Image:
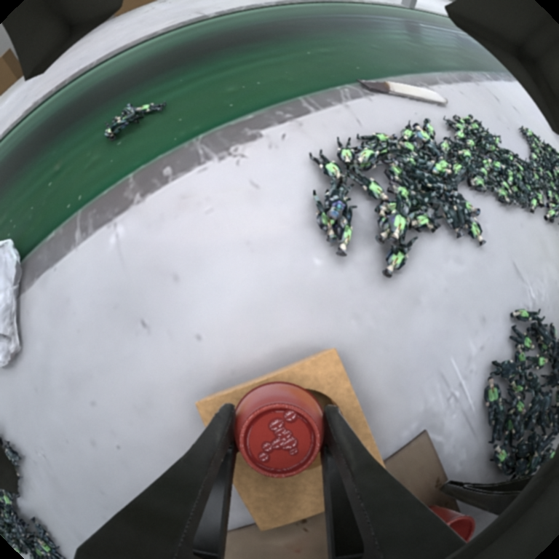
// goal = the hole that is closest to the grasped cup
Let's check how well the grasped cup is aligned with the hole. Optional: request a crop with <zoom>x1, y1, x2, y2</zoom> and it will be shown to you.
<zoom>160, 309, 410, 559</zoom>
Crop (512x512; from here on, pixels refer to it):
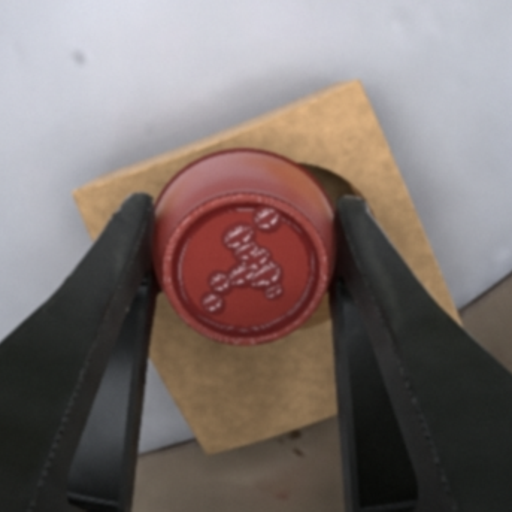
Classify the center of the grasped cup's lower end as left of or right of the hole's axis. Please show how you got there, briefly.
Leading end at (243, 238), hole at (288, 250)
Gap along the axis ≈ 5.4 mm
Pushed straight in, it lands at (243, 232)
Its miss has a component of 40.7 px left
Scale that way ≈ 4.7 px/mm
Offset = 40.7 / 4.7 = 8.7 mm
Final answer: left
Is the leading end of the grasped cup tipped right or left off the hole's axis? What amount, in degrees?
1 deg left
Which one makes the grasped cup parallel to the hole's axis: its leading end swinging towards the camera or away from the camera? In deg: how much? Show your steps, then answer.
If it were straight, the grasped cup would be seen about 16° from end-on
It's seen about 9° from end-on
Its rear end leans 16 - 9 = 7° towards the camera, so its leading end points away from the camera
Final answer: 7 deg towards
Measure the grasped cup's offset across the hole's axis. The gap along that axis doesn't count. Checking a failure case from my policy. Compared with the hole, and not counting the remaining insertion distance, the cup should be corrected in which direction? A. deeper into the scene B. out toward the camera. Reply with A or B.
A
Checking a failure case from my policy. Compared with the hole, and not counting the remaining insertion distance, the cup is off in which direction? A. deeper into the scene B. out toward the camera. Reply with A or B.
B
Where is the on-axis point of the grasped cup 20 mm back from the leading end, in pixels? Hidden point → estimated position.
(244, 257)
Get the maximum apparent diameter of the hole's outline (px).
186
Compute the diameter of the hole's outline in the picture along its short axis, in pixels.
167
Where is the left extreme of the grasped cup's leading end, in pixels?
(149, 251)
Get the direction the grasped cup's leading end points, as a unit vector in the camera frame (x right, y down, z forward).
[-0.01, 0.39, 0.92]
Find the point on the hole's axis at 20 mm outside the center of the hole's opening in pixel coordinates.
(298, 281)
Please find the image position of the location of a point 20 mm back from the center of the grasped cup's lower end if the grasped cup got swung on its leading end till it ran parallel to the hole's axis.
(244, 269)
